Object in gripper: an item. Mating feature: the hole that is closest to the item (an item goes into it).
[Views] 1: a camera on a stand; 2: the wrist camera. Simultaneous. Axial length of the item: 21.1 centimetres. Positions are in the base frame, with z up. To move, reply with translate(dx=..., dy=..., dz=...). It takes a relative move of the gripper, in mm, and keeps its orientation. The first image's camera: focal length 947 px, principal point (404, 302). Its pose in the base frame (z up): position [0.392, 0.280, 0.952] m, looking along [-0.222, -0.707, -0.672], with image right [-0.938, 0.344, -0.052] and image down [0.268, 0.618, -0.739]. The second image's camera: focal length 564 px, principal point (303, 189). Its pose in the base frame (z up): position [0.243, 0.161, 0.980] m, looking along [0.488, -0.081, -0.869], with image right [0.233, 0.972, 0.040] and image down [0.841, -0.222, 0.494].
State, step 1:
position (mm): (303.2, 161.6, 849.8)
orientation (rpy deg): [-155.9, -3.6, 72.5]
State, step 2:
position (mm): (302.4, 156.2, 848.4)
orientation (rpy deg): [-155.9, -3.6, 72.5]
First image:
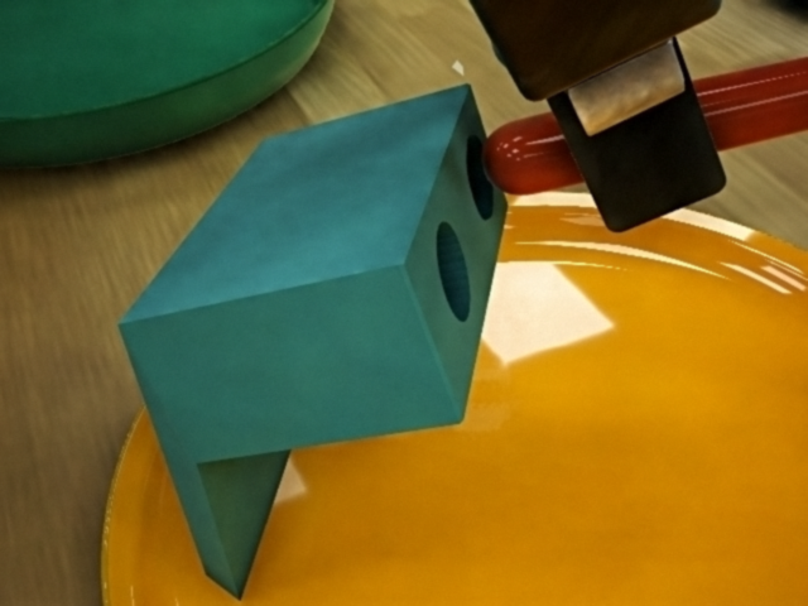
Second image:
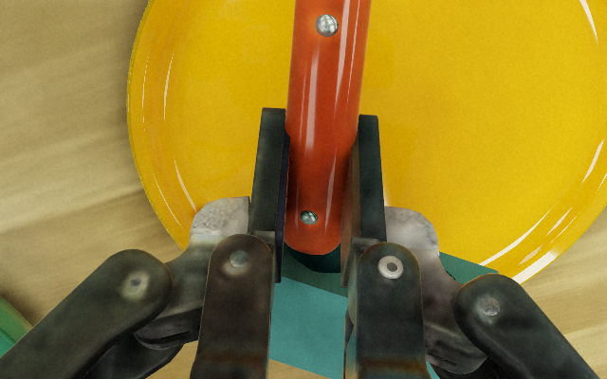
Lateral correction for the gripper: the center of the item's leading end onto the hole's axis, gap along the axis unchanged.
translate(dx=1.3, dy=2.7, dz=-0.2)

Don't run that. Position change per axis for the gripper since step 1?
(-0.8, -5.4, -1.4)
